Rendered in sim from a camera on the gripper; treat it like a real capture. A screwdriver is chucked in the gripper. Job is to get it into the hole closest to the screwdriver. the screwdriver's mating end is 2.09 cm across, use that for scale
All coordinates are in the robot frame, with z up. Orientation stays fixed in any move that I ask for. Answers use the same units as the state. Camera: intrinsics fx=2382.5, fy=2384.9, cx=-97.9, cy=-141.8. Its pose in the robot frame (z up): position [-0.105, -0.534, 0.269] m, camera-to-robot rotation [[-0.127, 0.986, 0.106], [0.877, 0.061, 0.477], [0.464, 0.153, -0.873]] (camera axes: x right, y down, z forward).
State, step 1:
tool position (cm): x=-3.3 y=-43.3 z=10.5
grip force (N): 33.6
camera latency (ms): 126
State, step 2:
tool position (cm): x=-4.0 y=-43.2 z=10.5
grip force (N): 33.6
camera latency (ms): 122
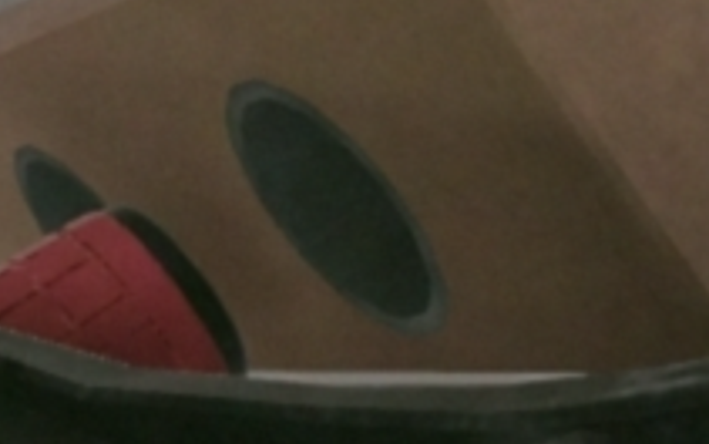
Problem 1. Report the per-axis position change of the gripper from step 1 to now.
x=-0.7 y=0.1 z=0.0

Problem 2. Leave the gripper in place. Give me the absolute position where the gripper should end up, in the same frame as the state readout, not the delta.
x=-4.0 y=-43.2 z=10.5

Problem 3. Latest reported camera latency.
122 ms

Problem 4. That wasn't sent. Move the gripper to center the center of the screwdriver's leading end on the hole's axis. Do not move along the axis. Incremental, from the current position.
x=0.0 y=0.0 z=0.4
